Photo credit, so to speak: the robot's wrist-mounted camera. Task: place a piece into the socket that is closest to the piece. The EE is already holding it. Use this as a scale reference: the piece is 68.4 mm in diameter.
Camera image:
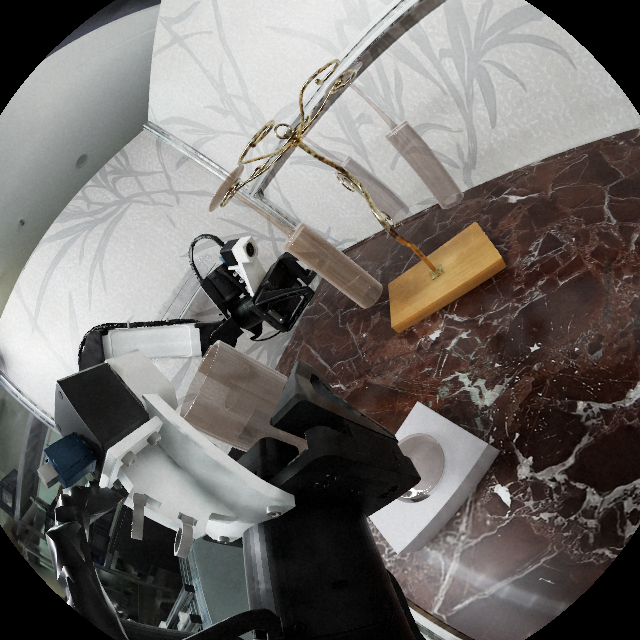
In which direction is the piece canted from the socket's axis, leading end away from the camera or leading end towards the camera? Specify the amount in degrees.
Away, 1°
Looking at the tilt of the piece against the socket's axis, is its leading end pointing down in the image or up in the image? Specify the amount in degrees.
Up, 1°
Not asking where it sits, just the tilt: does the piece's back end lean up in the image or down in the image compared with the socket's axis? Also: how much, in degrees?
Down, 1°
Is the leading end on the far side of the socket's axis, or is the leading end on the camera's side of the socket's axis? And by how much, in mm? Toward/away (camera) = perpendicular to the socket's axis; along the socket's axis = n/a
Camera's side, 5 mm
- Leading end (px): (413, 465)
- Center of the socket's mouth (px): (414, 469)
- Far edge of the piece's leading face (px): (388, 458)
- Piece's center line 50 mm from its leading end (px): (383, 457)
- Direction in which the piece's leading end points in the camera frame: [0.76, 0.52, 0.40]
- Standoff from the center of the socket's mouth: 10 mm
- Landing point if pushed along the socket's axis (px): (418, 467)
